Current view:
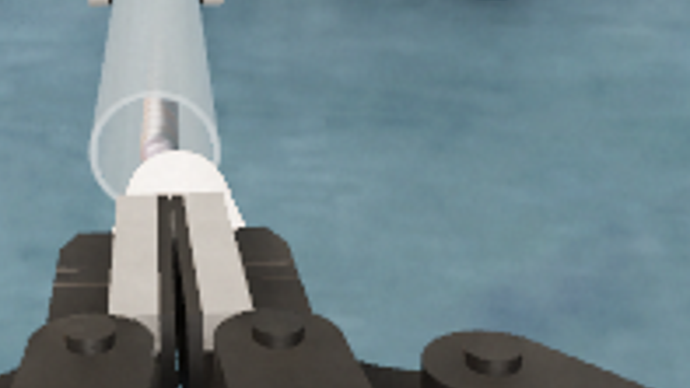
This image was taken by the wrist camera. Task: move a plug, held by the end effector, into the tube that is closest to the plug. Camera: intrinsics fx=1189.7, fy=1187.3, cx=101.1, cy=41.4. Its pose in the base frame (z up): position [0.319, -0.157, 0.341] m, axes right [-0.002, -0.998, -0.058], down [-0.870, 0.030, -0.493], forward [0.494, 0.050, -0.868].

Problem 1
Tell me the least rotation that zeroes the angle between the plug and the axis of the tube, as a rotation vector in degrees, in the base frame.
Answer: [0, 2, 0]
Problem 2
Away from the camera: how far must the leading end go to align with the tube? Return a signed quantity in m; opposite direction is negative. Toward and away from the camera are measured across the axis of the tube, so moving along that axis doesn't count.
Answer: -0.0030
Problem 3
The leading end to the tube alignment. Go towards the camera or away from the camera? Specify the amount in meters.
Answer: Towards, 0.0030 m
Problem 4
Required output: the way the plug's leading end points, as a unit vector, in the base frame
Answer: [0.72, 0.00, -0.69]
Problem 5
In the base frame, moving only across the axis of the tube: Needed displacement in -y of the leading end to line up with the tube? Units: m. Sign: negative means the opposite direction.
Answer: -0.0033
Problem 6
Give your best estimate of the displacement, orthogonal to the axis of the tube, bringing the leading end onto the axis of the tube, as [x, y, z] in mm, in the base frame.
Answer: [2.1, 3.3, 2.1]
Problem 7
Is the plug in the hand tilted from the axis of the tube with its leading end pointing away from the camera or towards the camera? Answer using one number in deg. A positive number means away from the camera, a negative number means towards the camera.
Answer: -1.7
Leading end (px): (177, 195)
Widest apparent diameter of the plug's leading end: 100 px
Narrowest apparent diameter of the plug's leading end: 92 px
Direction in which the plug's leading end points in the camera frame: [0.04, -0.28, 0.96]
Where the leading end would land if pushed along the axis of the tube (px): (175, 170)
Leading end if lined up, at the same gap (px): (154, 177)
